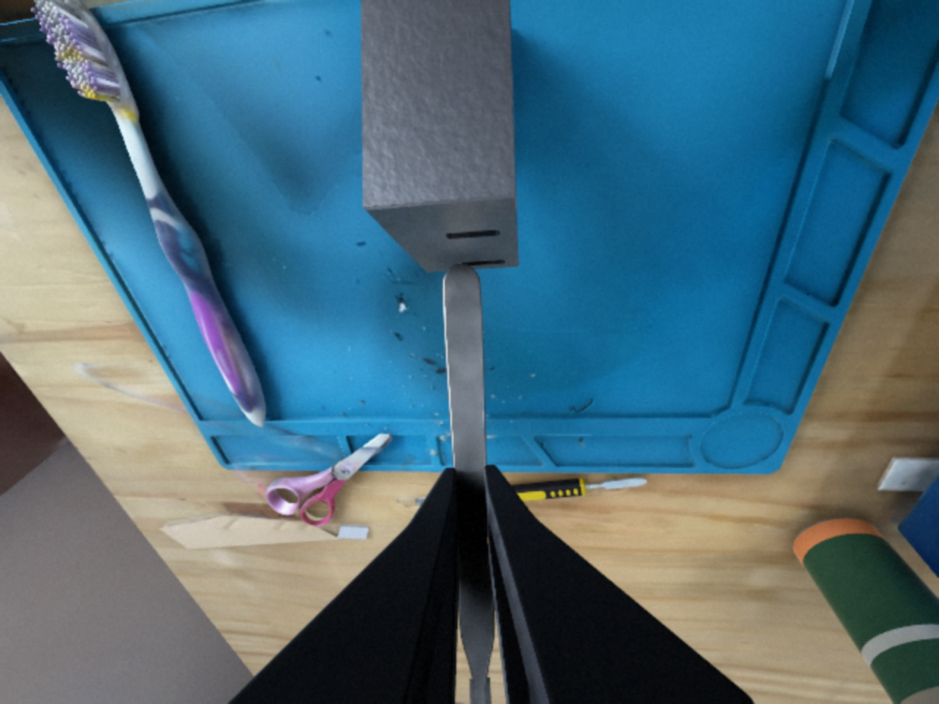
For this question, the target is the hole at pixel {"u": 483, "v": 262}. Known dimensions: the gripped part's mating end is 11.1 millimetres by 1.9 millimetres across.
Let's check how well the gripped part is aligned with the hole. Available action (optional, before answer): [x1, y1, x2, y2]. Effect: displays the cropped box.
[330, 210, 530, 410]
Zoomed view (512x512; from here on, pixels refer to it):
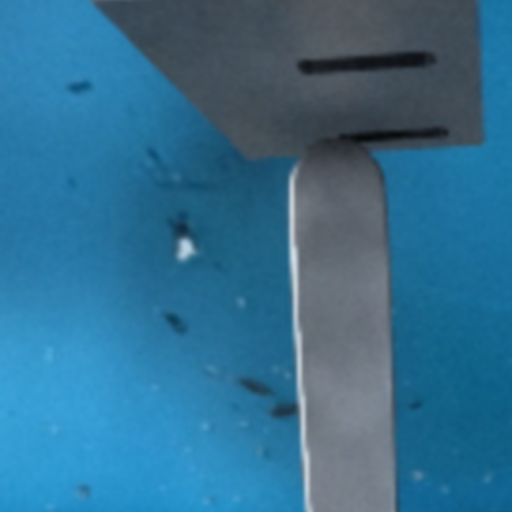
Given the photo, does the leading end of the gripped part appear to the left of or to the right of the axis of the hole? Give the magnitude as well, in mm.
7 mm left
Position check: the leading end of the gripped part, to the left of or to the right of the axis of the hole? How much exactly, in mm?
7 mm left
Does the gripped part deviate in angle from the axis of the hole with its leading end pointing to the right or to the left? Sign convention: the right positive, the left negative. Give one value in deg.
-1
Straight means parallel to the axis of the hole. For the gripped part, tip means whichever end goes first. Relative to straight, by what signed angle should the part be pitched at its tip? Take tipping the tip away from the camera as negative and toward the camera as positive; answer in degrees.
+4°
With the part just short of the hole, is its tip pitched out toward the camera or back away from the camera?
Back away from the camera
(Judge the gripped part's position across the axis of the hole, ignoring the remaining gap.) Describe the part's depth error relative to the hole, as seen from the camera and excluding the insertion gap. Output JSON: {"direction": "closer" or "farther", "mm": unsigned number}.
{"direction": "closer", "mm": 7}
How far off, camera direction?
7 mm too close to the camera.
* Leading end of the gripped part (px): (334, 139)
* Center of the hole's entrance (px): (393, 135)
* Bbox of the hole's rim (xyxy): [338, 128, 448, 142]
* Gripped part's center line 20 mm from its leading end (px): (342, 312)
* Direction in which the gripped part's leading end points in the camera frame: [-0.05, -0.99, 0.12]
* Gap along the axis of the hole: 2 mm
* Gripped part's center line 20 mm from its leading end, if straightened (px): (338, 314)
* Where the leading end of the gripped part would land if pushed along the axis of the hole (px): (334, 120)
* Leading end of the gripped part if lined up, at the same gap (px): (393, 153)
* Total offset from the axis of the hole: 10 mm
